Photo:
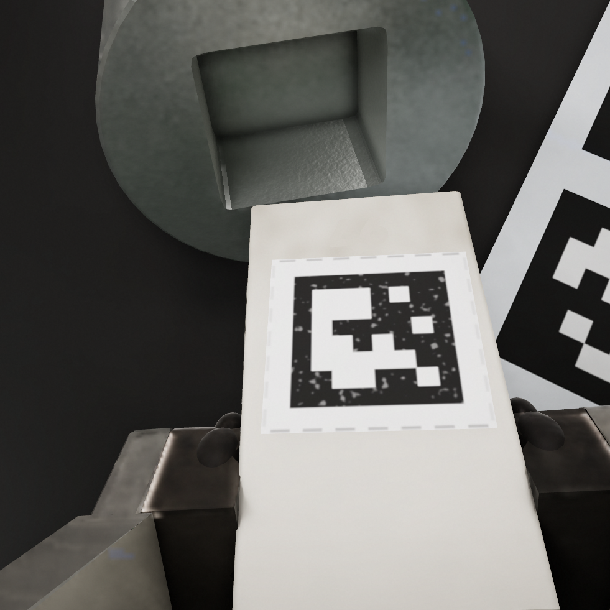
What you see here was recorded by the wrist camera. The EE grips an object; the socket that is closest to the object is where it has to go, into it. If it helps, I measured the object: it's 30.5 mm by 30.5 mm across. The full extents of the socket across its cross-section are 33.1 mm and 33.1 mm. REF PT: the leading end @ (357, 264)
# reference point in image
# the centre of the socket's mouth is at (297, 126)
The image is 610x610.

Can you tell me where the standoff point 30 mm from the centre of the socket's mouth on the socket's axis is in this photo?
(328, 236)
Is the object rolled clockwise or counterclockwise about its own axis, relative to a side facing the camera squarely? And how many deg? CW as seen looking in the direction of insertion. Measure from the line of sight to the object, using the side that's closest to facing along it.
2 deg clockwise
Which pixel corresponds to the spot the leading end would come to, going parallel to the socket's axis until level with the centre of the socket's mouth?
(323, 155)
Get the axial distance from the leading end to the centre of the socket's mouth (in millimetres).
30
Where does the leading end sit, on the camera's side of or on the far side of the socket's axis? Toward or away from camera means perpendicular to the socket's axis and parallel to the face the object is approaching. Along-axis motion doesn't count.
Far side
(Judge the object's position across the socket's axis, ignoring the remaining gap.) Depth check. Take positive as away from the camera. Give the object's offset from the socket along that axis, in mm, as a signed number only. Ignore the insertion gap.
+8
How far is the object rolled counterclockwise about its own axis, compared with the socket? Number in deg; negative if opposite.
1
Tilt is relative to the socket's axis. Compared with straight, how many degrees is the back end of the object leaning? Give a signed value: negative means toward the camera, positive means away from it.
+2°
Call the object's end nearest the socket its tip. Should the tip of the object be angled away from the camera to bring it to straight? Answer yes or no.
yes
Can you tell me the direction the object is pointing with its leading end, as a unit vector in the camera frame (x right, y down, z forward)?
[-0.02, -0.78, 0.62]
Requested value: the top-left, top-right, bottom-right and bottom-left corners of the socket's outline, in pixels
(188, 55), (388, 24), (385, 184), (223, 211)
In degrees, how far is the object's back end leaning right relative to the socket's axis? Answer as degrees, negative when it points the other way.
-9
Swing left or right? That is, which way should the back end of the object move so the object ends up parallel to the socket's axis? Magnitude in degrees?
9 deg right
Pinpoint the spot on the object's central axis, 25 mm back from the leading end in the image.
(369, 401)
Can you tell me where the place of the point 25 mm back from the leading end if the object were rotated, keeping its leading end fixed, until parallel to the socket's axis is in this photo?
(396, 392)
